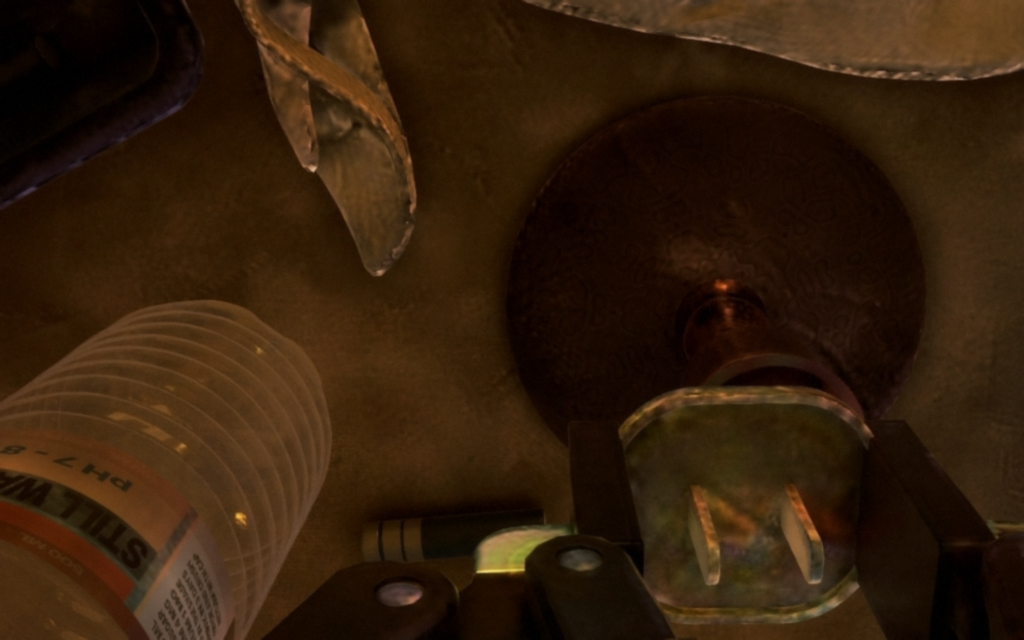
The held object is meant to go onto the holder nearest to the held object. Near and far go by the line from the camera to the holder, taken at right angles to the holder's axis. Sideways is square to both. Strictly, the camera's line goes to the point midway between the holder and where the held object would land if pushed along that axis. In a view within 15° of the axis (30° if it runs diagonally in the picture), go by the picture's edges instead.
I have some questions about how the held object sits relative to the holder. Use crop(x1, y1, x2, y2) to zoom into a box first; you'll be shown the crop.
crop(480, 120, 1000, 640)
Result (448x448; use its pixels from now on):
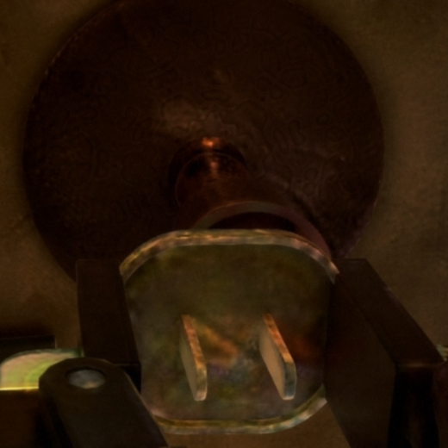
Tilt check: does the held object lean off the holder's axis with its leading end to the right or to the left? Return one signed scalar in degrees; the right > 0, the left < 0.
-1
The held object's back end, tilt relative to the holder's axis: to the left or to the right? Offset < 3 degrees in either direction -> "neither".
neither
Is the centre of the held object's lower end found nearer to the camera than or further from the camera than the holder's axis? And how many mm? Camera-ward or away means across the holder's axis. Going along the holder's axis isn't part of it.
Nearer, 5.3 mm
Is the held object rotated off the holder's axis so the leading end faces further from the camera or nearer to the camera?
Nearer
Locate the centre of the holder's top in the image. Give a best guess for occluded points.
(252, 279)
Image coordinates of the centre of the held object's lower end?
(222, 328)
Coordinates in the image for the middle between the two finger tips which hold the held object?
(218, 313)
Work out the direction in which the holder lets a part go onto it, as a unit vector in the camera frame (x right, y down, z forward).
[0.05, -0.25, 0.97]
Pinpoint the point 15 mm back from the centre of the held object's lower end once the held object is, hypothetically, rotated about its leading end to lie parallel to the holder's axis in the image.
(236, 369)
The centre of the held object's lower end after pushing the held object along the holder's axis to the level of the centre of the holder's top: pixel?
(202, 268)
